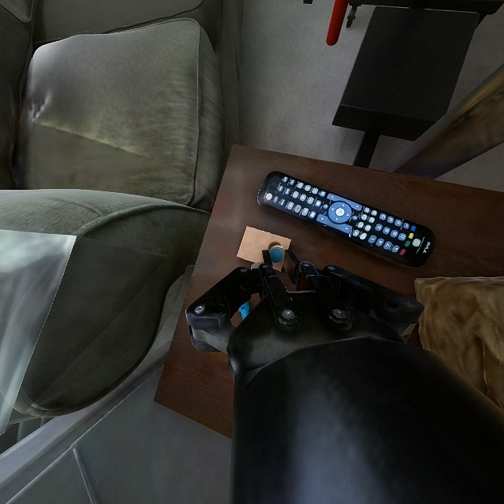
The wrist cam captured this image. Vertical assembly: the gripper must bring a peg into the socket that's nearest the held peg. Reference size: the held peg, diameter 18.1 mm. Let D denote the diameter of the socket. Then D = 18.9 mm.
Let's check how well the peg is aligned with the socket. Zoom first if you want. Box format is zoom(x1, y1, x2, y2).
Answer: zoom(220, 200, 320, 300)
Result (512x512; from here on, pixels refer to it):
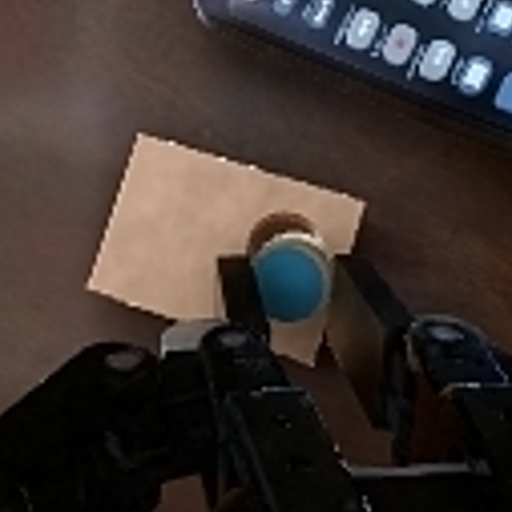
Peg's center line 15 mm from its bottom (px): [290, 279]
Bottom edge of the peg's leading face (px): [295, 308]
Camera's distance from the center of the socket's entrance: 19.3 cm
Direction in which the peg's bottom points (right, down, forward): [0.21, -0.12, 0.97]
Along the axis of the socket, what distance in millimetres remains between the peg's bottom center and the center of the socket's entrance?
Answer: Can't tell exactly when looking along the axis: about 3 to 23 mm. A look from the side would settle it.
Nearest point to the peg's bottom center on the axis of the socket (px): [284, 246]
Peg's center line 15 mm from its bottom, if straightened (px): [296, 264]
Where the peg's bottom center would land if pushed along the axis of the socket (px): [293, 273]
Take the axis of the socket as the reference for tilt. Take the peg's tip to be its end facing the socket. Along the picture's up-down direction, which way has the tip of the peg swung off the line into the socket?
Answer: Upward
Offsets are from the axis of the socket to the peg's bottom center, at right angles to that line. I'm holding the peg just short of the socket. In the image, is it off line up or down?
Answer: down
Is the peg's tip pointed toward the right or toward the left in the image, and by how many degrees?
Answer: Toward the right, 5°
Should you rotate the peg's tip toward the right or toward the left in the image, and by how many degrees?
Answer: Toward the left, 5°
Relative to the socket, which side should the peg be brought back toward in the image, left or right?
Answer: Left
